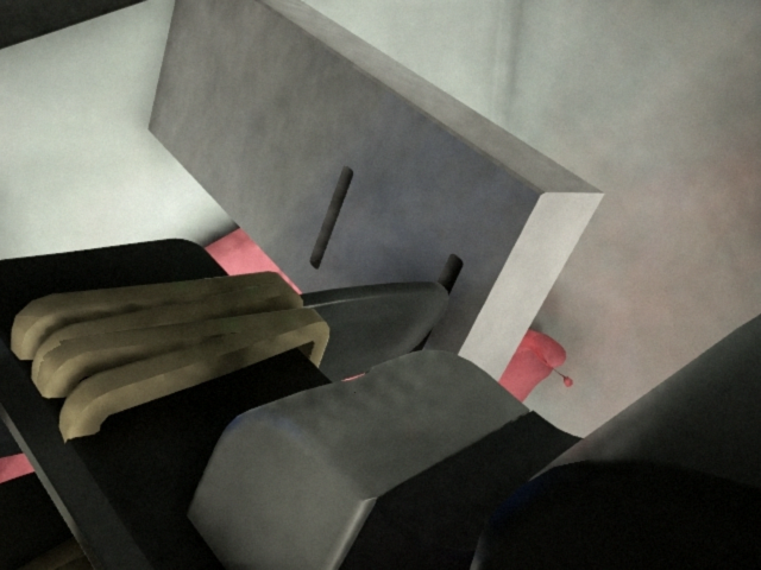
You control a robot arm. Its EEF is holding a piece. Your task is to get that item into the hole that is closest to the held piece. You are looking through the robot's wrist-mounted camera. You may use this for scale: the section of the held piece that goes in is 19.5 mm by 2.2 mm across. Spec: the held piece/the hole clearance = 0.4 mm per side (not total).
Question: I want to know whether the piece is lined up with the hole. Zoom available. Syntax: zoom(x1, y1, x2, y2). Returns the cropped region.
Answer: zoom(280, 190, 530, 440)
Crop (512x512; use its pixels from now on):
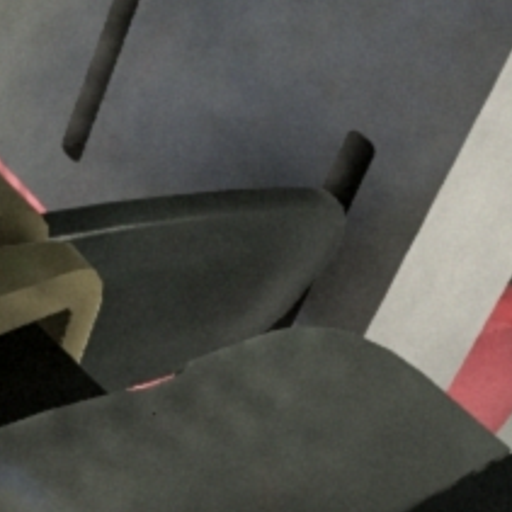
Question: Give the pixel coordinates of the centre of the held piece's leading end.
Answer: (308, 269)
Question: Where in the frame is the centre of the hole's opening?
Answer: (311, 248)
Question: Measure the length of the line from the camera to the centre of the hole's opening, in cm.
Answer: 10.8 cm
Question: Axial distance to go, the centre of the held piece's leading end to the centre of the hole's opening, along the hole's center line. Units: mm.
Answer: 1.4 mm
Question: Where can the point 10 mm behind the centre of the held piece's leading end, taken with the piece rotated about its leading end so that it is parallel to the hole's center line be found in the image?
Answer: (213, 287)
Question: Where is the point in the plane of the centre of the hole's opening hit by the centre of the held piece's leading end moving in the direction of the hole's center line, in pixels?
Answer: (321, 267)
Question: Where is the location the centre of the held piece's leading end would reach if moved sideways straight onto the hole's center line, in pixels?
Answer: (298, 250)
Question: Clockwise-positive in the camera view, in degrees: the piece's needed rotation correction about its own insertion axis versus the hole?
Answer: -12°
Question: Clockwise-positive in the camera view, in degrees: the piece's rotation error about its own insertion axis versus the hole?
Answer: 12°
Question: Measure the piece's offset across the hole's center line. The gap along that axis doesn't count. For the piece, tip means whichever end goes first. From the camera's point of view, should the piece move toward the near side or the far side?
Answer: Toward the far side.
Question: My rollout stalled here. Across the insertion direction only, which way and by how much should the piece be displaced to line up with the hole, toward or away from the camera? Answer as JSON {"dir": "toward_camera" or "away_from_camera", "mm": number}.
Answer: {"dir": "away_from_camera", "mm": 0.7}
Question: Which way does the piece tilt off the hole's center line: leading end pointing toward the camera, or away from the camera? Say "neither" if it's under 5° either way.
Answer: neither
